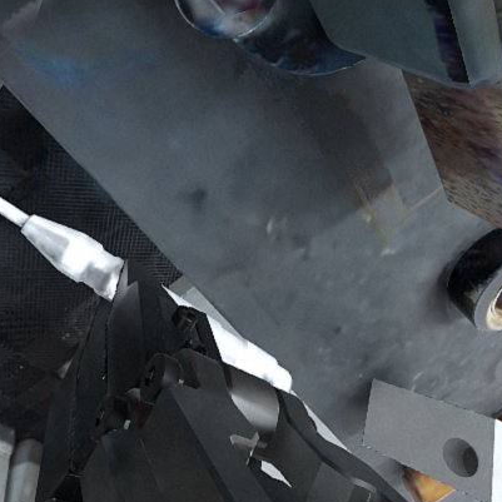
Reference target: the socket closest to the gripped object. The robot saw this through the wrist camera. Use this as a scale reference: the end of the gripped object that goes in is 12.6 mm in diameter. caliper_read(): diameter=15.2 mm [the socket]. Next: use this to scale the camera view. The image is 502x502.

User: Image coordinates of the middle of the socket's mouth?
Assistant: (460, 457)

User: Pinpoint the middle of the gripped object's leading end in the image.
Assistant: (284, 389)

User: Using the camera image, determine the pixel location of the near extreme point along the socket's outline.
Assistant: (478, 463)

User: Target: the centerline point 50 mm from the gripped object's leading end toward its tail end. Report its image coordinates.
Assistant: (155, 306)

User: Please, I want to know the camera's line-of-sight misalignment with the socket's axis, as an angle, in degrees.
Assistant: 20°

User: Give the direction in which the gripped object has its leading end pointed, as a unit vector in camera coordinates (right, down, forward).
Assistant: [0.81, 0.57, 0.10]

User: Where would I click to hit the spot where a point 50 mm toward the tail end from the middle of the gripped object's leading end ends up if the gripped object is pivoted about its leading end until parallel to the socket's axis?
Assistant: (168, 345)

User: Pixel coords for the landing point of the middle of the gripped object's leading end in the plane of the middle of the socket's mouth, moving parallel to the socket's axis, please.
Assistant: (448, 450)

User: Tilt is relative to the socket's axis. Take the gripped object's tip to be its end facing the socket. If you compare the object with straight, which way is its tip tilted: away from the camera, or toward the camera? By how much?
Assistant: Toward the camera, 22 degrees

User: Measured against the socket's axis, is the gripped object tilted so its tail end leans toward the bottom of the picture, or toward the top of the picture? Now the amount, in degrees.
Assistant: Up, 10°

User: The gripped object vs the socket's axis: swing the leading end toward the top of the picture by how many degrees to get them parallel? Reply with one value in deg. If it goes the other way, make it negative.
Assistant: 10

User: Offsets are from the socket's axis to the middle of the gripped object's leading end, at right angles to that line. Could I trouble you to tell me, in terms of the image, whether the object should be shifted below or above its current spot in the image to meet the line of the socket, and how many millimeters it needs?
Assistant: Below, 0.8 mm

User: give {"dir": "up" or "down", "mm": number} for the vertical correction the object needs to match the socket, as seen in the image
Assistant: {"dir": "down", "mm": 0.8}

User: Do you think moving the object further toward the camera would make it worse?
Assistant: No

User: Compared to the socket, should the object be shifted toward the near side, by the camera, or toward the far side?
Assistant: Toward the near side, 5.1 mm.
